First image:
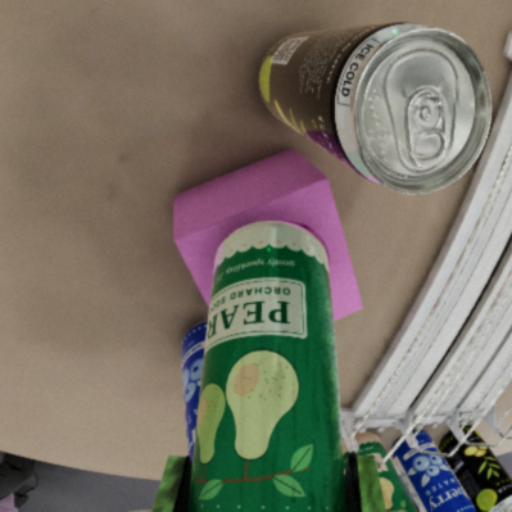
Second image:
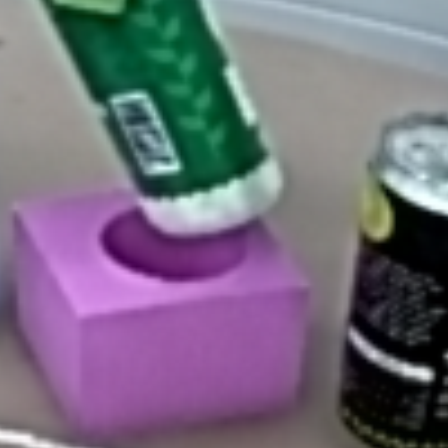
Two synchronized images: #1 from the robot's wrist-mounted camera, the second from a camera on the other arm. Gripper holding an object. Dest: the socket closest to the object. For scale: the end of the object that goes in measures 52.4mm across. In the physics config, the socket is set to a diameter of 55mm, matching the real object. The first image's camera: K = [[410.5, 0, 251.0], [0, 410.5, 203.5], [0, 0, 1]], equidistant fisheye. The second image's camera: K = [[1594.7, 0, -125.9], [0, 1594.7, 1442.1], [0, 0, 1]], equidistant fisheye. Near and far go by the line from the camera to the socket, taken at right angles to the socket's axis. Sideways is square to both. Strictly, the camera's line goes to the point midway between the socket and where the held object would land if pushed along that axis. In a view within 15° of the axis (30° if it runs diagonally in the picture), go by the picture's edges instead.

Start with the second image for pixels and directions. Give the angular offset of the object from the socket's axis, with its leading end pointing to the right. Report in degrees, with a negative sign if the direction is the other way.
23

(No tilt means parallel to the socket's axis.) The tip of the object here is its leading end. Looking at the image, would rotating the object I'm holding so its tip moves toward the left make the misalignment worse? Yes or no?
No

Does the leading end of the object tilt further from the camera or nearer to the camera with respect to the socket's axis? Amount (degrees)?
11 degrees nearer

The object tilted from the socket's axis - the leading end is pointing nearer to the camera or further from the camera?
Nearer

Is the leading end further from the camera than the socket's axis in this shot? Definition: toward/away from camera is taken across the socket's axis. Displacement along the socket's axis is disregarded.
Yes

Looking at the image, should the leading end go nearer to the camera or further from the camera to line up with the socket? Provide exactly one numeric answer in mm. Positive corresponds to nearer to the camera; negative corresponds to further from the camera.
8.1

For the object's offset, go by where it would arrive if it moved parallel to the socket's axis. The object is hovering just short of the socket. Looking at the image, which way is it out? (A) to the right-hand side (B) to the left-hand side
A

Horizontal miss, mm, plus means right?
16.1 mm
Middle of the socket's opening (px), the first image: (279, 269)
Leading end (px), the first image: (271, 253)
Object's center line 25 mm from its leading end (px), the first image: (271, 297)
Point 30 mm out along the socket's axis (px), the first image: (294, 301)
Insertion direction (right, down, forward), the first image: [-0.18, -0.35, 0.92]
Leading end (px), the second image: (219, 209)
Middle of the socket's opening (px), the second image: (174, 241)
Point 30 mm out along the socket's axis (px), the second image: (176, 178)
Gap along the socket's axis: 12.0 mm
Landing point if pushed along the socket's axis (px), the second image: (218, 234)
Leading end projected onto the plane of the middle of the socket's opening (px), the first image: (266, 242)

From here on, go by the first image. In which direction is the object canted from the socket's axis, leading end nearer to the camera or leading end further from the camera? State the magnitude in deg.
17 degrees nearer
